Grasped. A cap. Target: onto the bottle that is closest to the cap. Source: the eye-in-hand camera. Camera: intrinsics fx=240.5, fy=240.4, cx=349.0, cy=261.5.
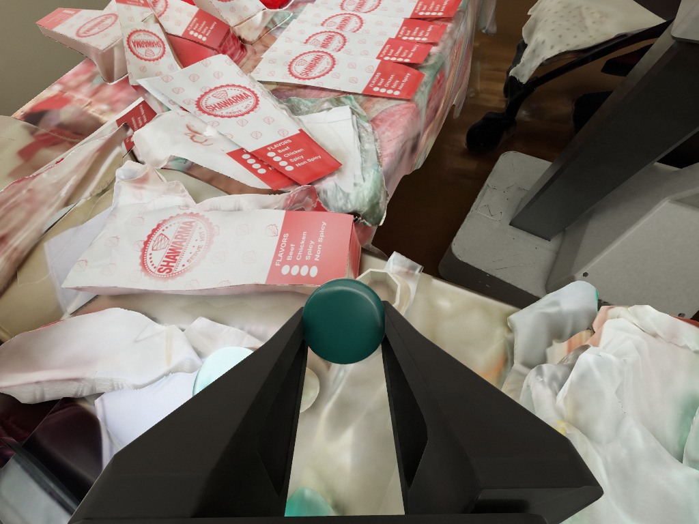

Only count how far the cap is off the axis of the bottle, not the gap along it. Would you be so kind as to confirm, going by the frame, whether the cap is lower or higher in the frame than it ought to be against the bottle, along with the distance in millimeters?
Lower, 17.4 mm
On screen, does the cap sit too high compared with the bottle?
No
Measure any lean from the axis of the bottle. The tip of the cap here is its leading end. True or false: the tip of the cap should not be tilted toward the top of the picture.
True
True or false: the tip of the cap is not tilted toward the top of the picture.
False
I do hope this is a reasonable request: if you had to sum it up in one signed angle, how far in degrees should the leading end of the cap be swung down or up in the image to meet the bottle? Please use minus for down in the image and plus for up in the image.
-21°
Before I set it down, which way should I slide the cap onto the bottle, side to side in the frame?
Right
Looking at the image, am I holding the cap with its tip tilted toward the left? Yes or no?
Yes
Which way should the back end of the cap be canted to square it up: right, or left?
It should be canted left.
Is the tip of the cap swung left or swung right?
It's swung left.
